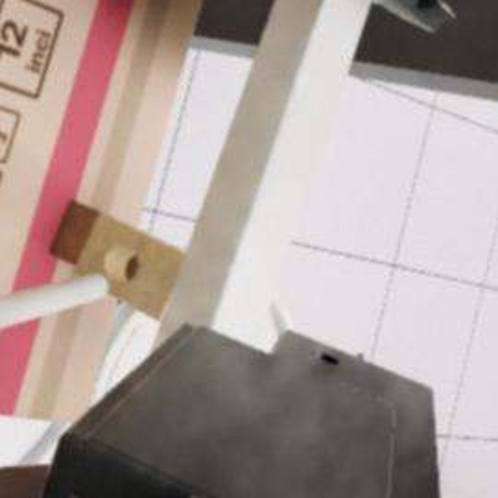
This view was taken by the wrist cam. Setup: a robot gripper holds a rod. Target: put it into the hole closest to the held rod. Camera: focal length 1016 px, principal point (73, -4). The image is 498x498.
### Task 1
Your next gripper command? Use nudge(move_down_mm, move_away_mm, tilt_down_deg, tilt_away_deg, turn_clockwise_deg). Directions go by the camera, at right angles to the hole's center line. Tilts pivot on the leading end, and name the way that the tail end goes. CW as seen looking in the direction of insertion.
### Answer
nudge(-8.0, -2.9, -11, 6, 0)
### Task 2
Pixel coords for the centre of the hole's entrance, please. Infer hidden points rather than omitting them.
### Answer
(121, 264)
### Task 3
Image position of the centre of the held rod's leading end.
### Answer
(96, 286)
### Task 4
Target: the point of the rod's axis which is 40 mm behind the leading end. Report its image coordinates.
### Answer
(34, 302)
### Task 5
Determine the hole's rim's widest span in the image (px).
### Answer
38 px
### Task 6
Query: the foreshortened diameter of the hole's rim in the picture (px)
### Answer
33 px
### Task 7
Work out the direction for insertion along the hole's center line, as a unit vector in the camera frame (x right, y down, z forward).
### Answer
[0.45, 0.36, 0.82]
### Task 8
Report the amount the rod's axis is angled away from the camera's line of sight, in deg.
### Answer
24 degrees
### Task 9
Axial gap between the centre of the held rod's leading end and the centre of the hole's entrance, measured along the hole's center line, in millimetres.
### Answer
5.9 mm
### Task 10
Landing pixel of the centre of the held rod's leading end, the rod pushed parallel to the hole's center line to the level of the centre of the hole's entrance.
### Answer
(104, 288)
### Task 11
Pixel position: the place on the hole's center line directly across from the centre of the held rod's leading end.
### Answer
(112, 261)
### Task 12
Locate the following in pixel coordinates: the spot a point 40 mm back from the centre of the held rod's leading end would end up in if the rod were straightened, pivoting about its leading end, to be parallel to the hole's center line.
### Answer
(29, 266)
